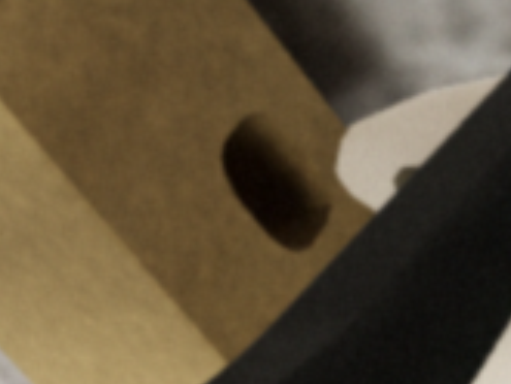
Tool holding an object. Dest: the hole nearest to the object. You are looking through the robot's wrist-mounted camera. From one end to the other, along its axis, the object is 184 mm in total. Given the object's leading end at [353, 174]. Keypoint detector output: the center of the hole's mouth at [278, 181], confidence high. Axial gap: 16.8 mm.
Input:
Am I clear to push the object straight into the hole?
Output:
No. Shift the object 4.9 mm away from the viewer. Then guide it straight in.
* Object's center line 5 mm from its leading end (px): [392, 168]
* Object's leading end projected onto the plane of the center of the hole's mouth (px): [239, 189]
